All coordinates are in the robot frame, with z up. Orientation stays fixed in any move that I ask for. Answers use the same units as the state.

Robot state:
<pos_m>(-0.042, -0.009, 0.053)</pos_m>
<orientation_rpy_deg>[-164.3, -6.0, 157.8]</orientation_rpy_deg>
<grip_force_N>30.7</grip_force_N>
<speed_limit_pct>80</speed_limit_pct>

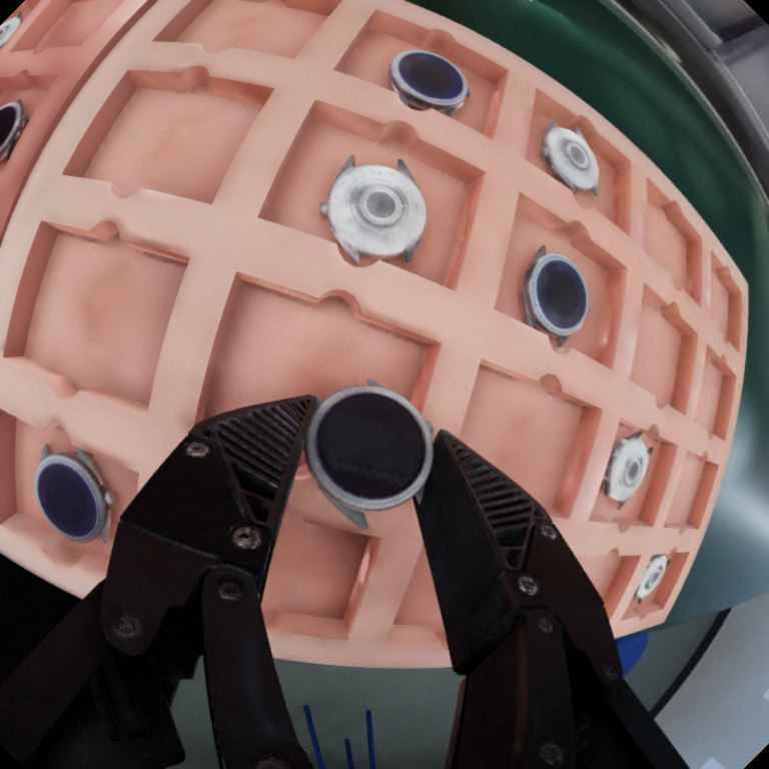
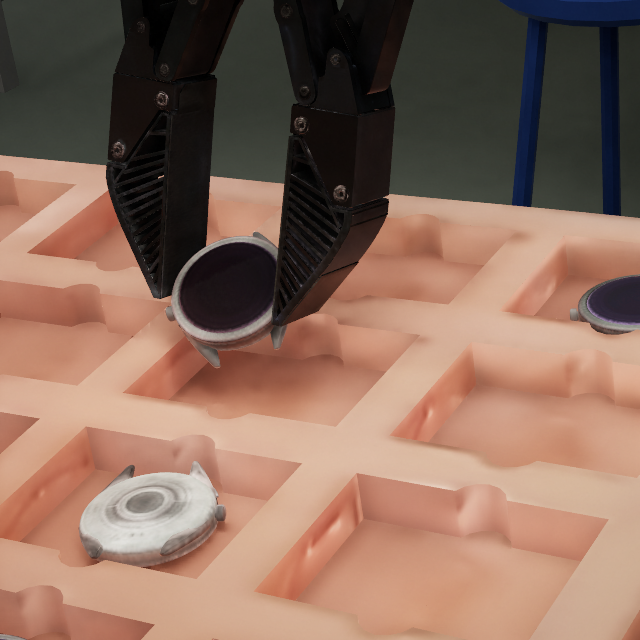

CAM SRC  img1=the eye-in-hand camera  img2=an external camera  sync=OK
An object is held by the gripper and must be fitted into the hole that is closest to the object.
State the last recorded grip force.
30.7 N
